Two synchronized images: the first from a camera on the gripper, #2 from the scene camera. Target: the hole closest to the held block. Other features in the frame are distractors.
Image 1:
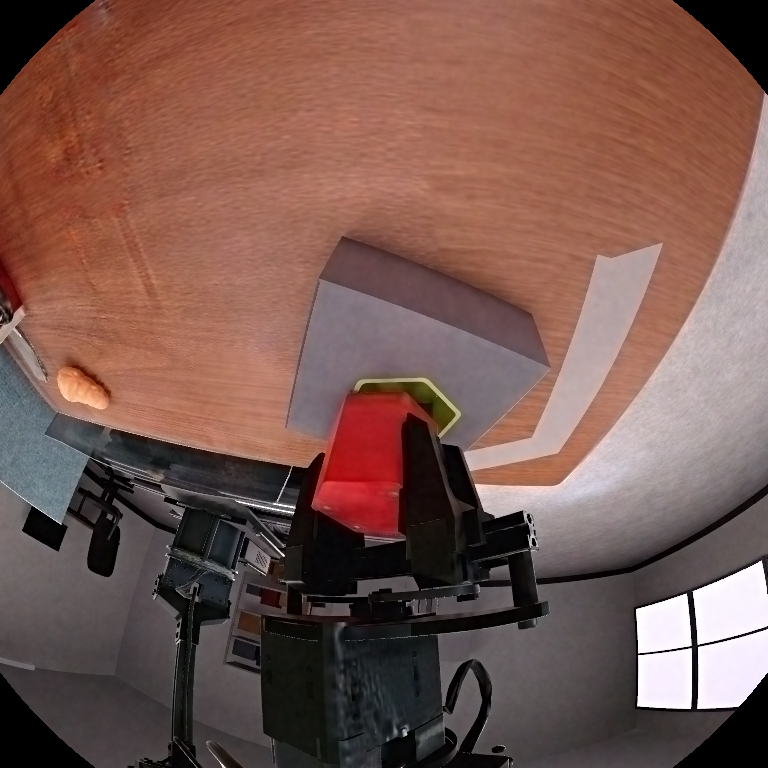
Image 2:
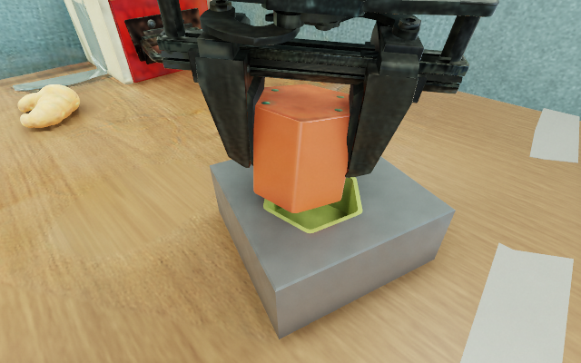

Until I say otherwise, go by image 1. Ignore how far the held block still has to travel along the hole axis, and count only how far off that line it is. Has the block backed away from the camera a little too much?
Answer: Yes
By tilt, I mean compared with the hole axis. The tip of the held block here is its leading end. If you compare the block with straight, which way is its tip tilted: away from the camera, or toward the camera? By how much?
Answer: Away from the camera, 6 degrees
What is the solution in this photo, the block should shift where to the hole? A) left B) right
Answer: B
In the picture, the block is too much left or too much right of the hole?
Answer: Too much left
